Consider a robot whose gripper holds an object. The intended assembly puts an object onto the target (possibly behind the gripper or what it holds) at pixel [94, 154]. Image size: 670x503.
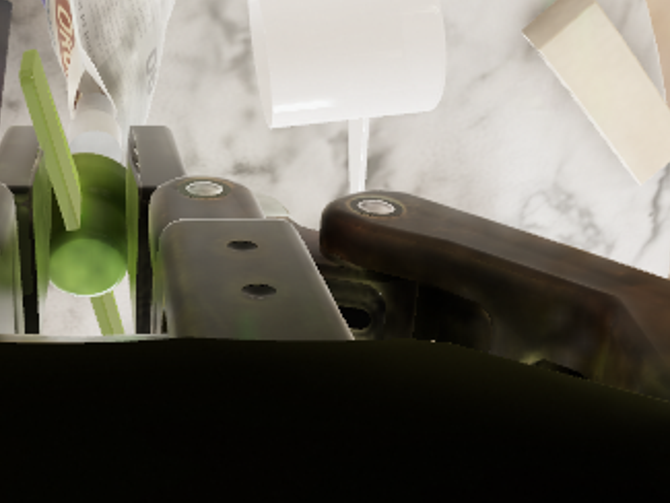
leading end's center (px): (85, 190)
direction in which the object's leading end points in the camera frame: [-0.04, -0.58, 0.82]
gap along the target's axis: 10.8 mm
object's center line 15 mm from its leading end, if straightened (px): (85, 245)
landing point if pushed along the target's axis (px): (85, 156)
